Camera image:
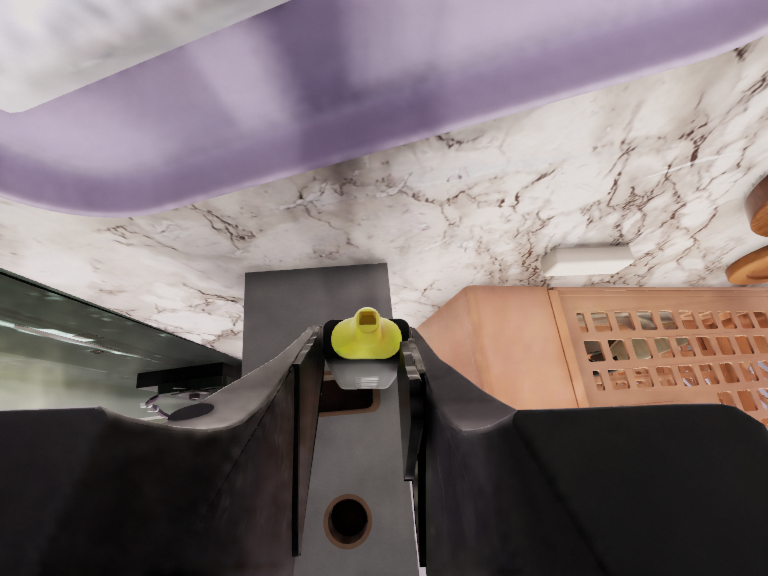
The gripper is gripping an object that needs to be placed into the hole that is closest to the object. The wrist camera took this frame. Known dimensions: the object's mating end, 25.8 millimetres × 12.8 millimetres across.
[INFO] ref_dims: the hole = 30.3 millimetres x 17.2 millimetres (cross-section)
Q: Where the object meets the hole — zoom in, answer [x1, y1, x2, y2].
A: [280, 290, 470, 480]
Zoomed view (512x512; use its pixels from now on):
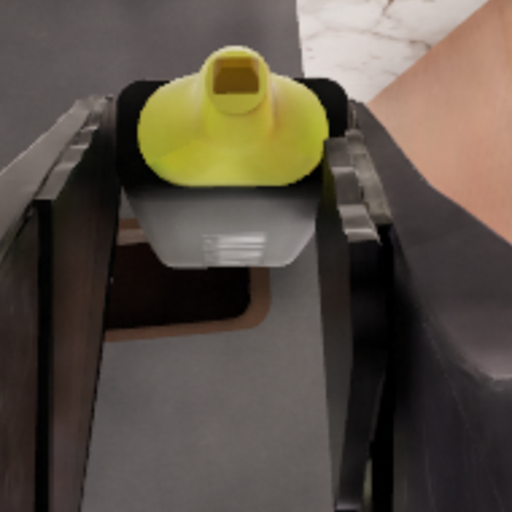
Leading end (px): [227, 233]
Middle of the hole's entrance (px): [164, 275]
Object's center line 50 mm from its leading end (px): [231, 174]
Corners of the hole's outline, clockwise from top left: [78, 234], [245, 219], [253, 317], [80, 333]
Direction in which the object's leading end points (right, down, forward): [-0.05, 0.37, 0.93]
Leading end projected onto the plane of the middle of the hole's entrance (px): [228, 235]
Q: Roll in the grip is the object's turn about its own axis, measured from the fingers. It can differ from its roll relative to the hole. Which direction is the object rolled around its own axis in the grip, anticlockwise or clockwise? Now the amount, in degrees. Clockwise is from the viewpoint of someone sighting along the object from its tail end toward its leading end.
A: Anticlockwise, 1 degree
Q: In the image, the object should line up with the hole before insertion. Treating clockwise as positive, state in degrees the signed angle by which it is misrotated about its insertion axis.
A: +4°
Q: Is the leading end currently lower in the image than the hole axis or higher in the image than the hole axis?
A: Higher
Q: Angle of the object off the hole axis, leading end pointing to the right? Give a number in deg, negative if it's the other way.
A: -1
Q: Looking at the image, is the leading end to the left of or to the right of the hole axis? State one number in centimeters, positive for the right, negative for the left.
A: 1.1
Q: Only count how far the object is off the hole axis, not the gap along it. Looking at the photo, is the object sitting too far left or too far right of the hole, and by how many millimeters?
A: Too far right, 11 mm
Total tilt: 1 degree
